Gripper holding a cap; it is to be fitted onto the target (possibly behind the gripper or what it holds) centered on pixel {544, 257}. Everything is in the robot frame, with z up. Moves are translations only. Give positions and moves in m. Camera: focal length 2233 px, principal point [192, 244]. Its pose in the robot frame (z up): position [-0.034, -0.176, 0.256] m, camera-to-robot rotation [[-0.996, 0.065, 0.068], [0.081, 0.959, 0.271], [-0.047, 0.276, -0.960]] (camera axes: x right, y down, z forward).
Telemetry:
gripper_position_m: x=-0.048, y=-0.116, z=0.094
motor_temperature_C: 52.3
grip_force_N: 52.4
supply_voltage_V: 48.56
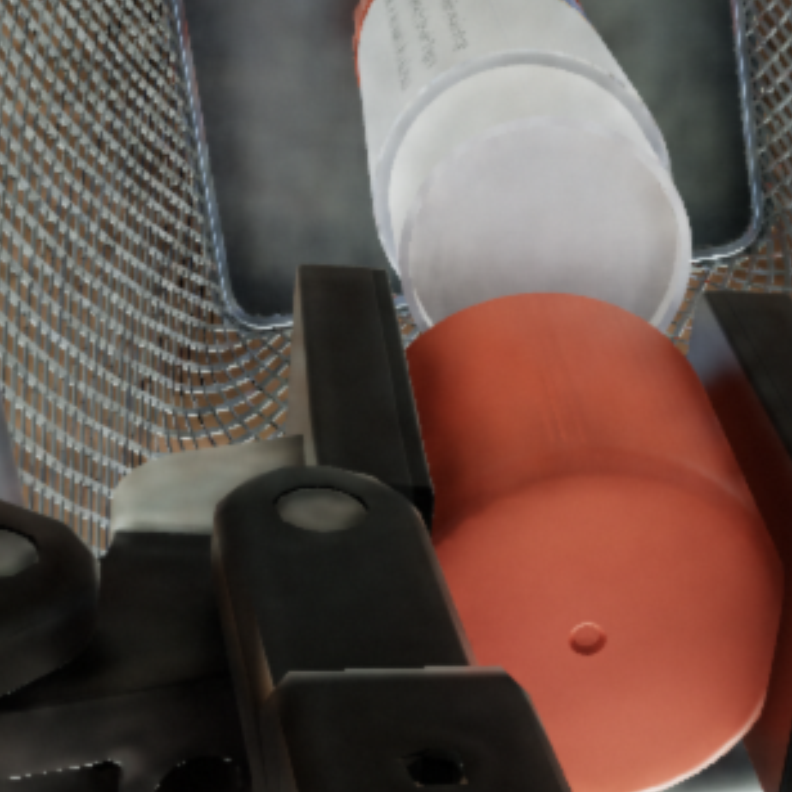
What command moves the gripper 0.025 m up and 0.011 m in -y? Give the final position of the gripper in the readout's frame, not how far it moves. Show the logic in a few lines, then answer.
Now at x=-0.048, y=-0.116, z=0.094
Move by x=0.000, y=-0.011, z=0.025
x: -0.048 + 0.000 = -0.048
y: -0.116 - 0.011 = -0.127
z: 0.094 + 0.025 = 0.119
Answer: x=-0.048, y=-0.127, z=0.119
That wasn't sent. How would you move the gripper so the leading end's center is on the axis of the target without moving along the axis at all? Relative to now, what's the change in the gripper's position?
x=-0.003, y=-0.011, z=0.000
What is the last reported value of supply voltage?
48.56 V
